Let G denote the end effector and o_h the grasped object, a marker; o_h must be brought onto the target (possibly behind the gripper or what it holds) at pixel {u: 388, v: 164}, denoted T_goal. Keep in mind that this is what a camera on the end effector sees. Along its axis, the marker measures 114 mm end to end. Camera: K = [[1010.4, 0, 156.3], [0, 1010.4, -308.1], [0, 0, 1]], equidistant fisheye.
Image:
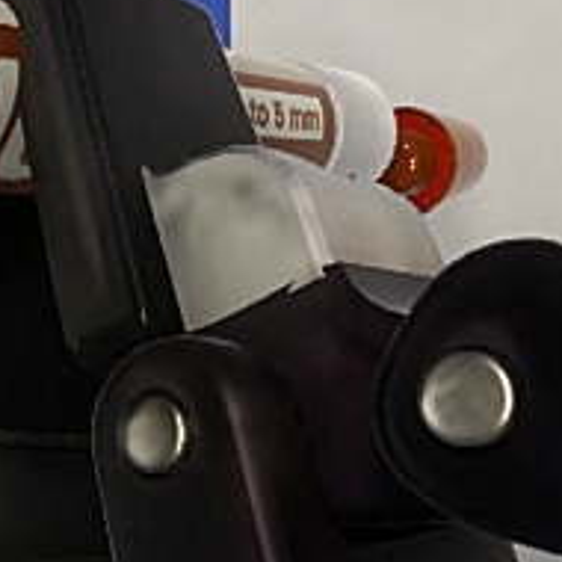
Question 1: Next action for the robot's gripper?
Tilt the marker's rear end 2 degrees down in the image, pivoting on its leading end. Move the marker 5.0 mm down in the image and 2.7 mm away from the camera. Then guide it straight on.
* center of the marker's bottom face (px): [337, 134]
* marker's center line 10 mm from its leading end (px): [302, 131]
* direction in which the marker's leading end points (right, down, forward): [0.60, 0.39, 0.70]
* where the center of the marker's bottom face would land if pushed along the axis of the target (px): [403, 132]
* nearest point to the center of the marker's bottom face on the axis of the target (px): [320, 170]
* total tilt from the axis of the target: 2 degrees
